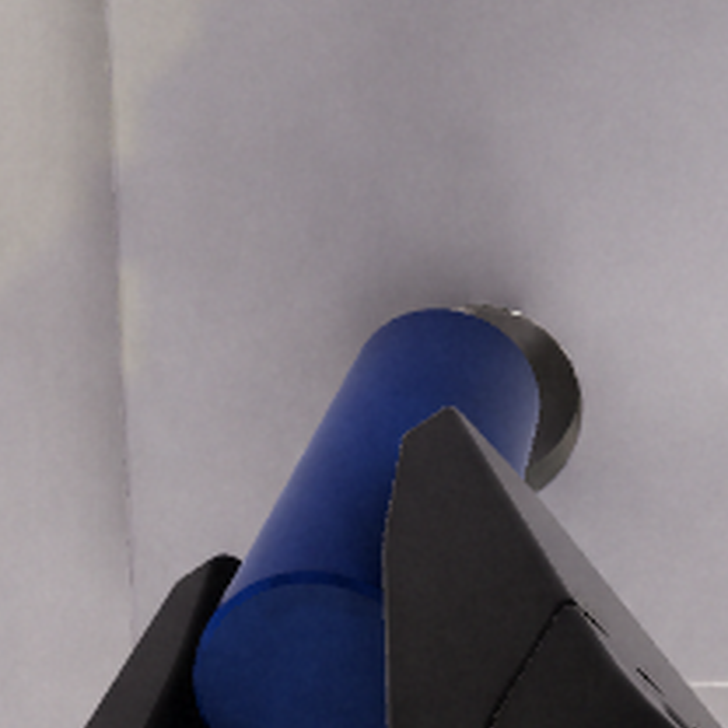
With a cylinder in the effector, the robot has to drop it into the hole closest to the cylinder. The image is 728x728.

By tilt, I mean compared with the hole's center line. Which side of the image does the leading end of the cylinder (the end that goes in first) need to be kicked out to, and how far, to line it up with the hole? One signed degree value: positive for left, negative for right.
4°
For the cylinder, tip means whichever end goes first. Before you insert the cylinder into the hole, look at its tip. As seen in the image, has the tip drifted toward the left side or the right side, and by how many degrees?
The right side, 4 degrees
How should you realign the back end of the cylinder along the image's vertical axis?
Tilt it up
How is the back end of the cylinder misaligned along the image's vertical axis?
Tilted down
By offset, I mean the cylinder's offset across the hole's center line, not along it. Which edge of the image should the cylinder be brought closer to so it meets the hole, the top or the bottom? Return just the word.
bottom
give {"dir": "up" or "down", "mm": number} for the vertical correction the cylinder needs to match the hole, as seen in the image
{"dir": "down", "mm": 1.5}
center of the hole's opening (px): (478,408)
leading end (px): (444,395)
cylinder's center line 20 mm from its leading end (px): (406,491)
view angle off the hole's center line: 10°
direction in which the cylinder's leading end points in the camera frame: [0.22, -0.26, 0.94]
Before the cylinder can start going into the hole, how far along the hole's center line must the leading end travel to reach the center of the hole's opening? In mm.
Hard to tell from nearly end-on: about 0 to 10 mm. A look from the side would settle it.
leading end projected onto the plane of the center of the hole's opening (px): (446,390)
